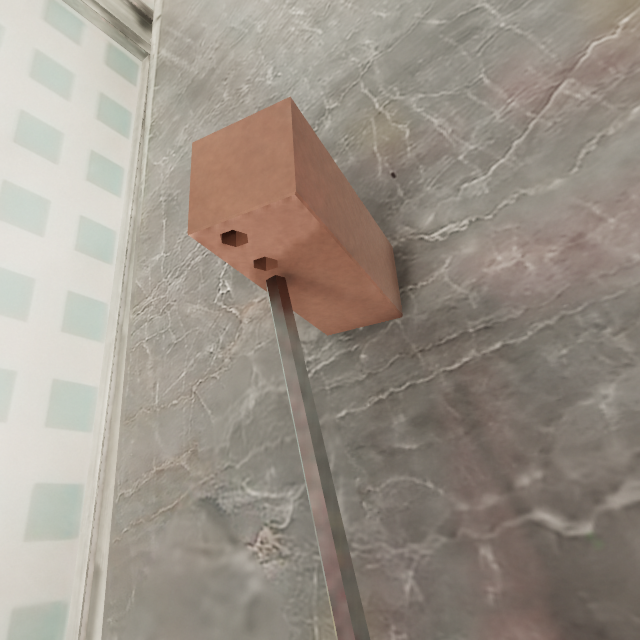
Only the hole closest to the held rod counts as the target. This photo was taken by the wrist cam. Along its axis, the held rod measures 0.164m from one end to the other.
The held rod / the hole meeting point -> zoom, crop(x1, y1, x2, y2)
crop(160, 230, 350, 420)
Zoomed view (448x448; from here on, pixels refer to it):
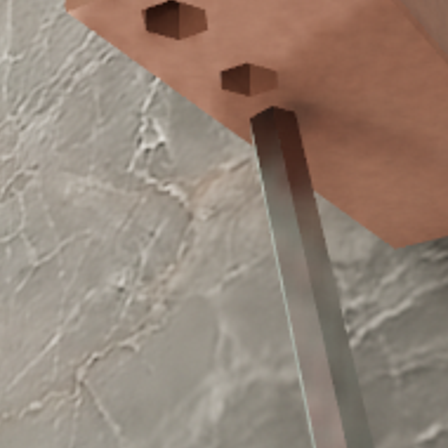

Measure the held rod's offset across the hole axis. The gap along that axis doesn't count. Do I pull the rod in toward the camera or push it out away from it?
Pull it in toward the camera, 3.5 mm.

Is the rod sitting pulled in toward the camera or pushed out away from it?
Pushed out away from the camera, 3.5 mm.

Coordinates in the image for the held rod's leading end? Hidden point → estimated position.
(273, 124)

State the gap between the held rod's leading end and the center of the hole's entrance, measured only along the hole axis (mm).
3.0 mm

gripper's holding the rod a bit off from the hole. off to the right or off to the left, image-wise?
to the right

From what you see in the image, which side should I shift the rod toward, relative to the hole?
The left

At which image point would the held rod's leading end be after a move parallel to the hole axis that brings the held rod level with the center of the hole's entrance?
(272, 97)

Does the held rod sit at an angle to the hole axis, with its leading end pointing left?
Yes

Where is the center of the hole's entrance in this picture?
(248, 80)

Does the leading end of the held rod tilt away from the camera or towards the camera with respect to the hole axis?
Away

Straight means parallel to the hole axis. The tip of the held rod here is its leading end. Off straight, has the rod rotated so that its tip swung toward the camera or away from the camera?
Away from the camera

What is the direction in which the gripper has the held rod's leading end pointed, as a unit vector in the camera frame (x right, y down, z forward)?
[-0.21, -0.76, 0.61]
